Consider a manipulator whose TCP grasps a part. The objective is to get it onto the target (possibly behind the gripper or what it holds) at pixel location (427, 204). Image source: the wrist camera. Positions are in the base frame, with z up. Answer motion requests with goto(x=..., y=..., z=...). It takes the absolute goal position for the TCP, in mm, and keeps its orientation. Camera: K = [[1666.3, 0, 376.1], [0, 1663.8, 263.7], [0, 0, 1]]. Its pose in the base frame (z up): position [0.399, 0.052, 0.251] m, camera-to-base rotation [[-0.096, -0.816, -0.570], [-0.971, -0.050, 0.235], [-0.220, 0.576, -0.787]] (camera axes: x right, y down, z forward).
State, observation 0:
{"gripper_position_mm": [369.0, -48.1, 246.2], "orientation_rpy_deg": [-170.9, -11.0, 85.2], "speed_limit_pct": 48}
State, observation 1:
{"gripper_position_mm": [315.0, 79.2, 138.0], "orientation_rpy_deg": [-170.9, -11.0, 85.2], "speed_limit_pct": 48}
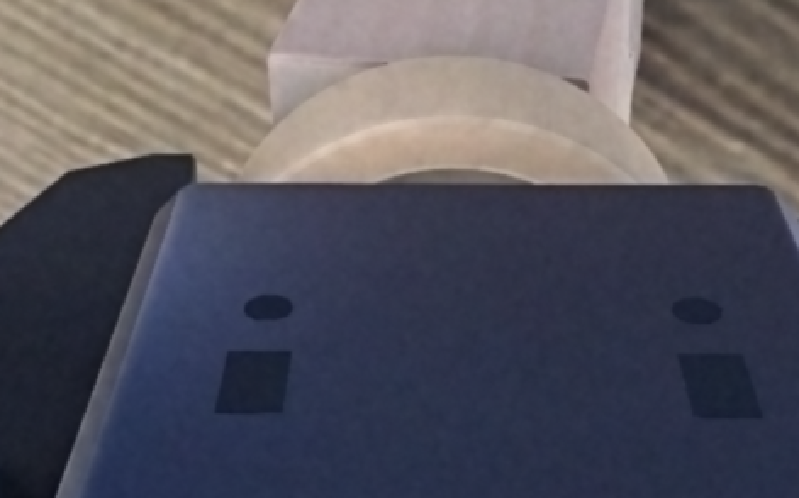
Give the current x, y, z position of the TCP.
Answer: [315.0, 79.2, 138.0]
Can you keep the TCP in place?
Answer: goto(x=315.0, y=79.2, z=138.0)
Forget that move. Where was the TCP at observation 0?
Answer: [369.0, -48.1, 246.2]
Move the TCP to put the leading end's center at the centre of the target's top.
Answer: goto(x=318.0, y=82.4, z=130.9)
